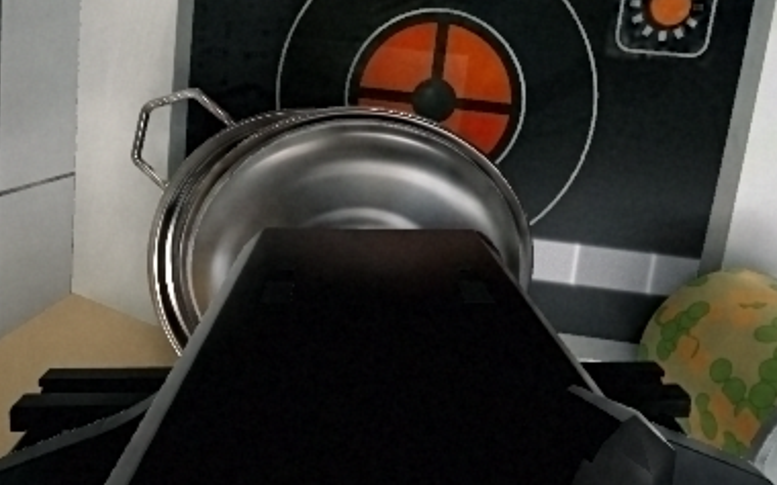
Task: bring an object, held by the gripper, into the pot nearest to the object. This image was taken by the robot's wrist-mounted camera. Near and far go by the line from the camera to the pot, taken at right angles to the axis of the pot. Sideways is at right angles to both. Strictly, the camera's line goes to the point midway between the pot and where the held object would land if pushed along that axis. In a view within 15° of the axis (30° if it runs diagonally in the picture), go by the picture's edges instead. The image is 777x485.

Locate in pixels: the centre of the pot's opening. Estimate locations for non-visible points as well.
(308, 277)
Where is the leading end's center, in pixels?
(358, 274)
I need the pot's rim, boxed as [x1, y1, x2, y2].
[156, 119, 466, 421]
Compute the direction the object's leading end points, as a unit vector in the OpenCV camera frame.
[-0.05, -0.33, 0.94]
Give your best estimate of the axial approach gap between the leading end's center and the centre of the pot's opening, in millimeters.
17 mm
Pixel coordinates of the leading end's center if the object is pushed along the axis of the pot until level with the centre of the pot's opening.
(366, 250)
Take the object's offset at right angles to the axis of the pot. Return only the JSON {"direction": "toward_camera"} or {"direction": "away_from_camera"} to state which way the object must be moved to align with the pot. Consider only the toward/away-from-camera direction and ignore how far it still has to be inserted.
{"direction": "away_from_camera"}
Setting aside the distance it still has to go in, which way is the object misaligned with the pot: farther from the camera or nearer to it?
Nearer
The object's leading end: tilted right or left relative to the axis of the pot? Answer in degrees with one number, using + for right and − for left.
-12
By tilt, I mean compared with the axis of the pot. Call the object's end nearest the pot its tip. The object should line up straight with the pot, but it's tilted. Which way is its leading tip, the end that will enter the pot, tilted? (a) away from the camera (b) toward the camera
b
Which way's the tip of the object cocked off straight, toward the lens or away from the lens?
Toward
